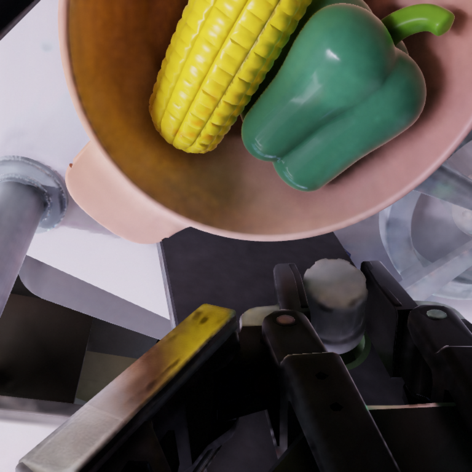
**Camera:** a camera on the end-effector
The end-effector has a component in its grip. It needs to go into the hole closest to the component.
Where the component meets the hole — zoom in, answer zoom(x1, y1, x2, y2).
zoom(220, 210, 430, 420)
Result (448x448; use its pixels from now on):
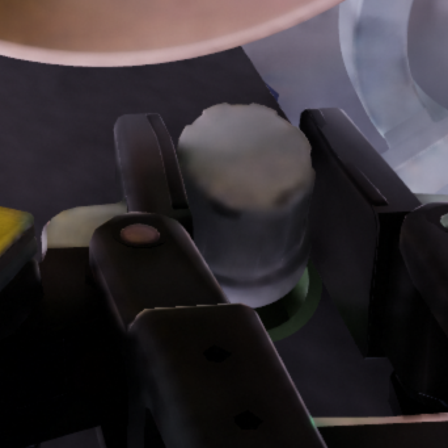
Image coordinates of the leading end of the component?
(230, 237)
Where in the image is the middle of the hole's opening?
(223, 263)
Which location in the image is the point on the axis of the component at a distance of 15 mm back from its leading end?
(240, 190)
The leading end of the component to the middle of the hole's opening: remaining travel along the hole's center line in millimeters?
6.3 mm
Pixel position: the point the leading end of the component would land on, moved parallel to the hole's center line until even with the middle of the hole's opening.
(224, 263)
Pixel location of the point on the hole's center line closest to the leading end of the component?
(229, 237)
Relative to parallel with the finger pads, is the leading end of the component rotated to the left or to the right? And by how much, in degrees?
2.2 degrees right
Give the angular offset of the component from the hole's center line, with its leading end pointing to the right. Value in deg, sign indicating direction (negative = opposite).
0.4
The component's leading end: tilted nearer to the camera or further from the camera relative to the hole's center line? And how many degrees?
15.5 degrees further
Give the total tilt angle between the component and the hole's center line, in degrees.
15.5
